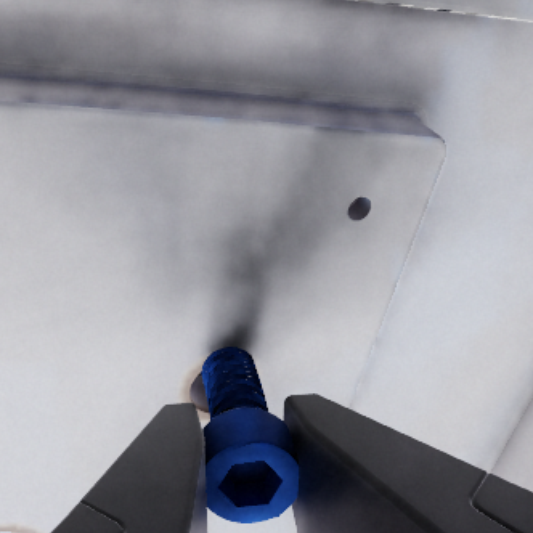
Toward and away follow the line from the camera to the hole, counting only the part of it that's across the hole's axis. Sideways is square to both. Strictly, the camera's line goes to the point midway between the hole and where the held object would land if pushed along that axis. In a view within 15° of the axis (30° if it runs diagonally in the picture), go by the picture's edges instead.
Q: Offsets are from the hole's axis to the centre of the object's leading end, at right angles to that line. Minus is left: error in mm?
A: 3 mm
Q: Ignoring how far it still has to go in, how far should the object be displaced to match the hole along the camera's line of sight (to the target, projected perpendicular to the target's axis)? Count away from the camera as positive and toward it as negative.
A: +4 mm
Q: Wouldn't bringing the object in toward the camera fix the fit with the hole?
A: No
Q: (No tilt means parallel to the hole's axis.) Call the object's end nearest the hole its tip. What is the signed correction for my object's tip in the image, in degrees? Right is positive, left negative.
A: -8.6°
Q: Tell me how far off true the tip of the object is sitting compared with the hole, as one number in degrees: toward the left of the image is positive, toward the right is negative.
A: -8.6°
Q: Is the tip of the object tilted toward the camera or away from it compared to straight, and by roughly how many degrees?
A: Away from the camera, 11.1°
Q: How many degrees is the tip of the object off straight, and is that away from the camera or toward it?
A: 11.1°, away from the camera
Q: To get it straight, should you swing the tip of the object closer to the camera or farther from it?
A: closer
